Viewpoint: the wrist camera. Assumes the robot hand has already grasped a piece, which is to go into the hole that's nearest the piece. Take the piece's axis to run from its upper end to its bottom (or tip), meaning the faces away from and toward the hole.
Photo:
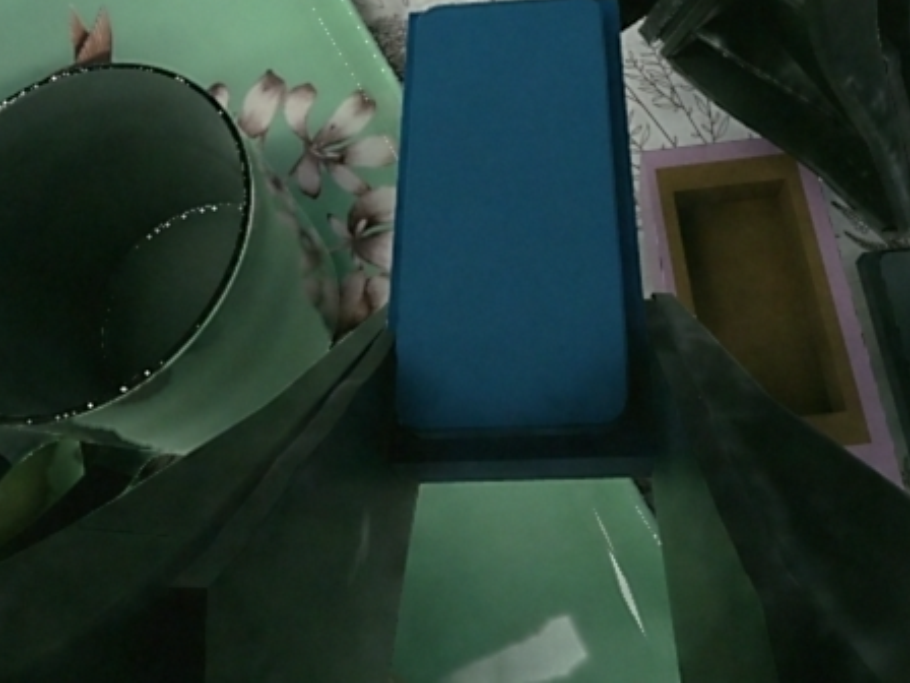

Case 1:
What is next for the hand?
Twist the piece 4° counterclockwise, as seen from its upper end. Shift the piece 0.0525 m right and 0.0250 m up in the image. Then push it straight in.
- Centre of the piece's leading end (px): (527, 250)
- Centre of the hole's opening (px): (753, 293)
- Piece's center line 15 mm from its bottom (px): (516, 211)
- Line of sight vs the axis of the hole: 18°
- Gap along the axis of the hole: 0.1149 m
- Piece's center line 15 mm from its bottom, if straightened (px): (517, 214)
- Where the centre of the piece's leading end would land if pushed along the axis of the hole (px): (566, 391)
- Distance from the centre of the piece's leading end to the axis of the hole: 0.0581 m
